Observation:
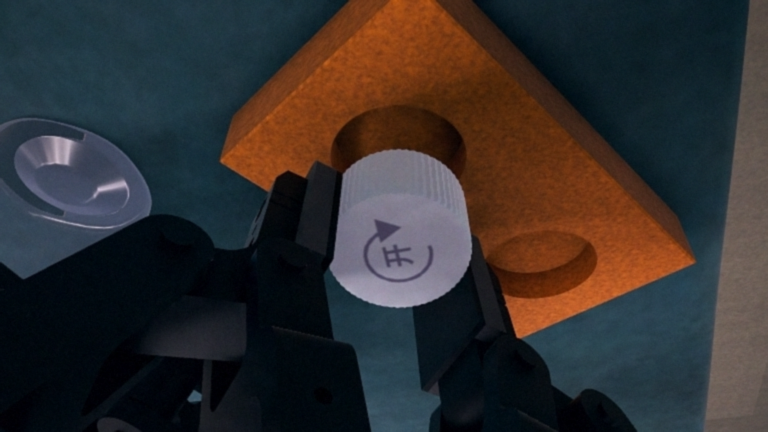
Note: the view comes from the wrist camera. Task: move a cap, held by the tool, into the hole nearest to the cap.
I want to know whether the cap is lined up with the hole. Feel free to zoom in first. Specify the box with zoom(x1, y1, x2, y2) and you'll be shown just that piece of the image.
zoom(250, 50, 580, 380)
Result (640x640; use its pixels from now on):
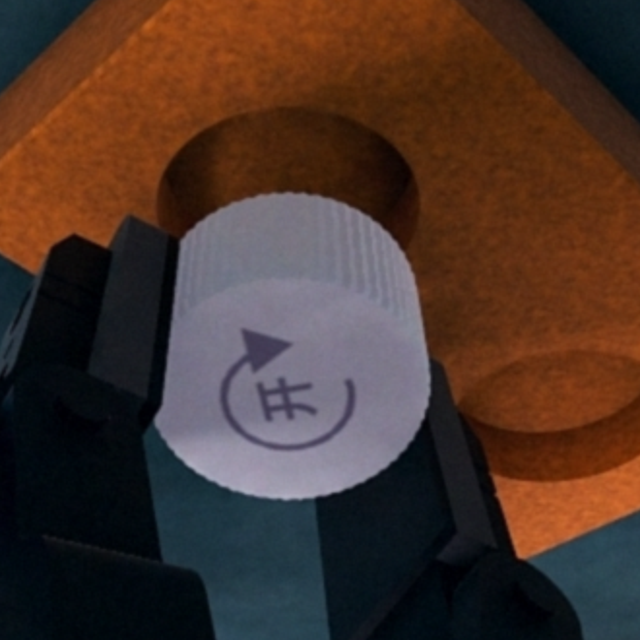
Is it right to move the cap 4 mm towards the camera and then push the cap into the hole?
No. That move goes the wrong way. Swing the cap's tail end 14.2 degrees away from the camera, pivoting on its leading end. Move the cap 4 mm away from the camera. Then push it straight in.
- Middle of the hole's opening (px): (287, 213)
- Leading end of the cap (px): (287, 306)
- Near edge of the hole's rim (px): (288, 106)
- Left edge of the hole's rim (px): (156, 213)
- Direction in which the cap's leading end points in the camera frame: [0.02, -0.55, 0.83]
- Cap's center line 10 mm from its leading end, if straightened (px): (287, 369)
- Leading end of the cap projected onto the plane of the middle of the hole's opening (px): (287, 191)
